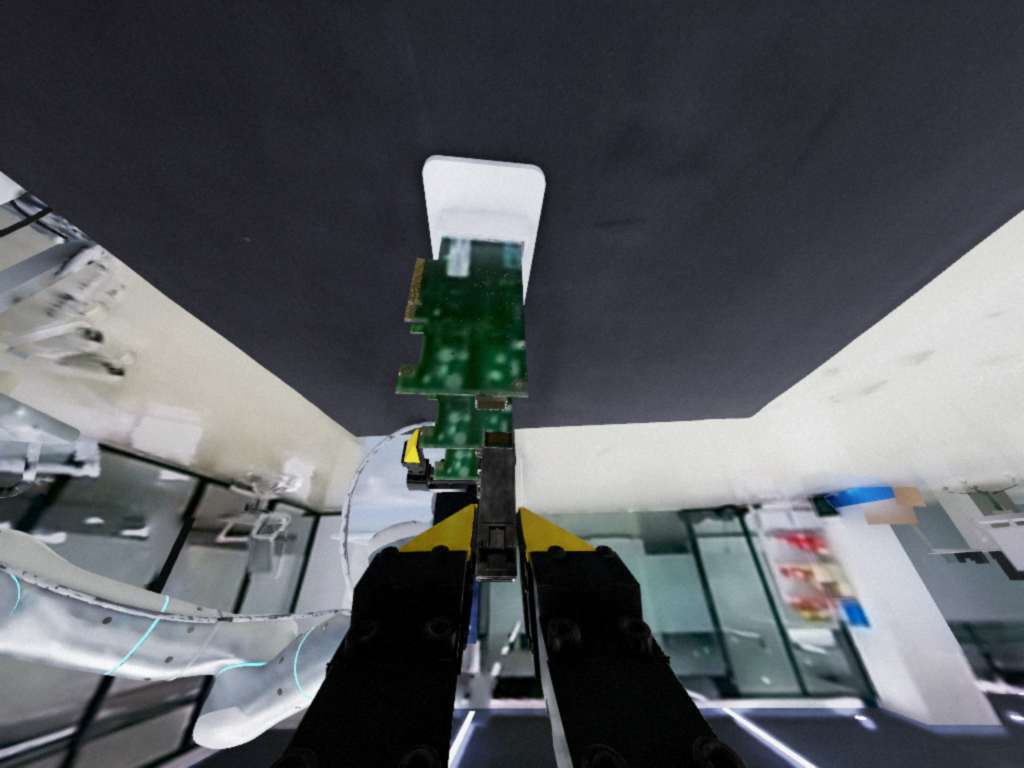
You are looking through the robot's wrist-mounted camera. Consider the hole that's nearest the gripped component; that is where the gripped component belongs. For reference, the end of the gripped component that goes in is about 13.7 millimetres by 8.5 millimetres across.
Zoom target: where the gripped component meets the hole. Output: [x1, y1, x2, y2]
[380, 320, 630, 570]
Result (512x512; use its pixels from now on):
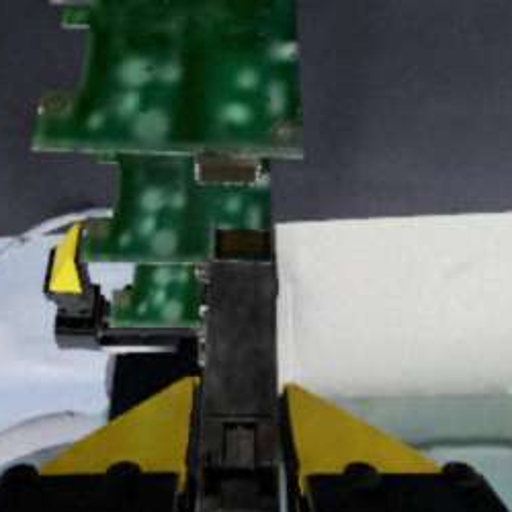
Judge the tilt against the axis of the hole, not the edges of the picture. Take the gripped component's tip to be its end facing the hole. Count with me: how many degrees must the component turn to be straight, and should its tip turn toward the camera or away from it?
6 degrees, toward the camera.
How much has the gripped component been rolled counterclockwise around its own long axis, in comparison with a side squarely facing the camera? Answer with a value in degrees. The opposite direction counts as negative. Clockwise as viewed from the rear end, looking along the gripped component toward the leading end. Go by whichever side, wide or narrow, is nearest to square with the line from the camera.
-3
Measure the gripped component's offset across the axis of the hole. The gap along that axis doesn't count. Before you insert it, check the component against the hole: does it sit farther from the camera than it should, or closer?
Closer
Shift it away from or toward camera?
Away
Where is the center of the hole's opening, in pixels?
(227, 173)
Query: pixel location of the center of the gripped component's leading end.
(242, 225)
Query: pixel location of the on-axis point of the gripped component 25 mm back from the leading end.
(240, 340)
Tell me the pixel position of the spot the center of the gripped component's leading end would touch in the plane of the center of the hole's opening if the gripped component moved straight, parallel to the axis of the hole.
(243, 154)
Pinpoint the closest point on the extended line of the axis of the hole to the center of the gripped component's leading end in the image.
(226, 242)
